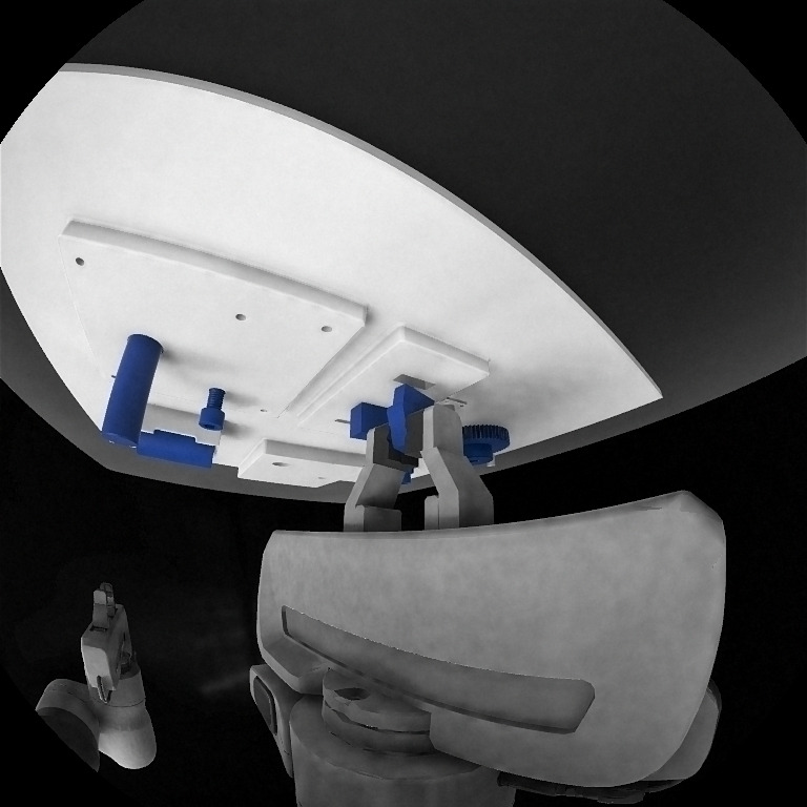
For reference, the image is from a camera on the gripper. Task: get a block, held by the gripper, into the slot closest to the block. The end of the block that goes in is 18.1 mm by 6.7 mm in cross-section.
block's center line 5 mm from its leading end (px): [414, 404]
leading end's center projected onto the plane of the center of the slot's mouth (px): [414, 379]
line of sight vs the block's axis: 59 degrees
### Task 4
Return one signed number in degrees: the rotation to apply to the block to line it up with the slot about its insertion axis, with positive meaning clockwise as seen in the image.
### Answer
-7
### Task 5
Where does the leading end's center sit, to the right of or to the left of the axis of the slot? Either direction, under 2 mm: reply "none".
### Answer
none
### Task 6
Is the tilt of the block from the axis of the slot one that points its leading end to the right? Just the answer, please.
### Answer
yes
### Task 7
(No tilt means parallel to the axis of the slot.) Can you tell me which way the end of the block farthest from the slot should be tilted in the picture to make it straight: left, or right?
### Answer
Right
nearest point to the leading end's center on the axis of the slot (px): [415, 398]
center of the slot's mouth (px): [414, 382]
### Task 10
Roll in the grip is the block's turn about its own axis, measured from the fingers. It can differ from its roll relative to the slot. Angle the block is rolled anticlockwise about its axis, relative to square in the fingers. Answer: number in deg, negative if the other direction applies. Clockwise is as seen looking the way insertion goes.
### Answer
2
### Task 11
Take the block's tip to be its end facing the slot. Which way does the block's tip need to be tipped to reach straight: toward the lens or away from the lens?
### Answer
Toward the lens, by 8°.
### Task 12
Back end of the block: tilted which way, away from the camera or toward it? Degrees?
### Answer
Toward the camera, 8°
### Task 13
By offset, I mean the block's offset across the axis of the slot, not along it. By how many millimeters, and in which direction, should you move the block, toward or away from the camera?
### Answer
4 mm away from the camera
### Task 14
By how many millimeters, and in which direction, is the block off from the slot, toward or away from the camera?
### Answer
4 mm toward the camera
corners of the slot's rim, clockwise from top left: [392, 380], [402, 374], [436, 384], [425, 390]
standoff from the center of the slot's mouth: 8 mm
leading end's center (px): [415, 394]
